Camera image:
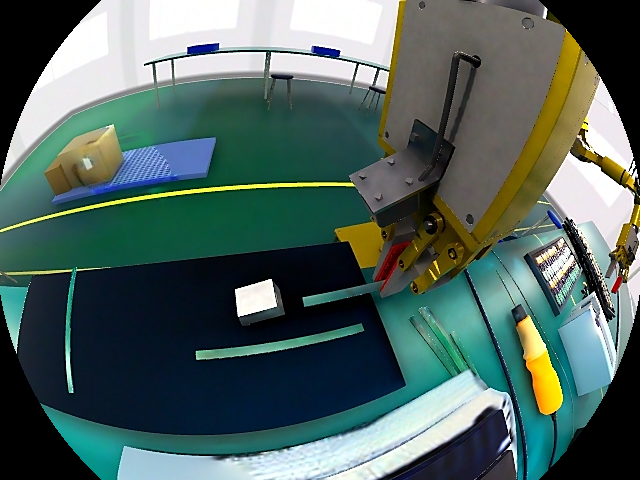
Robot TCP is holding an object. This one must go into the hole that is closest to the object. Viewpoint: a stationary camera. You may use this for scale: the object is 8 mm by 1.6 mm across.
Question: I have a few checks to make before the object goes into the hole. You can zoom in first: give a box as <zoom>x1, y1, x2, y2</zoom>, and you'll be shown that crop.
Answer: <zoom>230, 260, 330, 360</zoom>
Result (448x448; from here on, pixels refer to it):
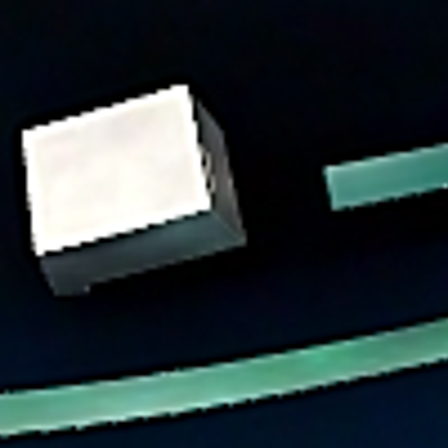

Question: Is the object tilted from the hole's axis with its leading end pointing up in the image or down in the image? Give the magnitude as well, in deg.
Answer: up, 6 degrees

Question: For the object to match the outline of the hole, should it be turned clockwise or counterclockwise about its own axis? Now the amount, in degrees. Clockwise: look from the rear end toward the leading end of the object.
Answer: Hard to tell from this view: probably between 49 degrees clockwise and 1 degree clockwise. I'd look again from closer, or from another side.

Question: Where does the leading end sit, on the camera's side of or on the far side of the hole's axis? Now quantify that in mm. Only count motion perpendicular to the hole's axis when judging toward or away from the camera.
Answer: Can't tell exactly from this view: probably between 6.0 mm to the camera's side and 10.0 mm to the far side. A closer look or another angle would help.

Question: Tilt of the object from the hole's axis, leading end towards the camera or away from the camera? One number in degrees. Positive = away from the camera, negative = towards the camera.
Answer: -20

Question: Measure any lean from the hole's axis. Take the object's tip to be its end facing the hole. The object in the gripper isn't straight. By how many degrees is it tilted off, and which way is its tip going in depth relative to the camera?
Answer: 20°, tip toward the camera

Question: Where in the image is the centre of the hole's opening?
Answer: (208, 169)

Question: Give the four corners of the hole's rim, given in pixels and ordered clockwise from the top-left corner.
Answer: (202, 144), (206, 150), (215, 194), (211, 190)

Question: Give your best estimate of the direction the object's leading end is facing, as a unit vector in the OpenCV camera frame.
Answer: [-0.93, 0.10, -0.35]

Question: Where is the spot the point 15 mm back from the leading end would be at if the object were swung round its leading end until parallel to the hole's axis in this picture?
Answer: (407, 164)

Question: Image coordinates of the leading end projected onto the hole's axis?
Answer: (309, 140)

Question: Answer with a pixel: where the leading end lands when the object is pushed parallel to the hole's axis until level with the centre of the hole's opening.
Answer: (230, 217)
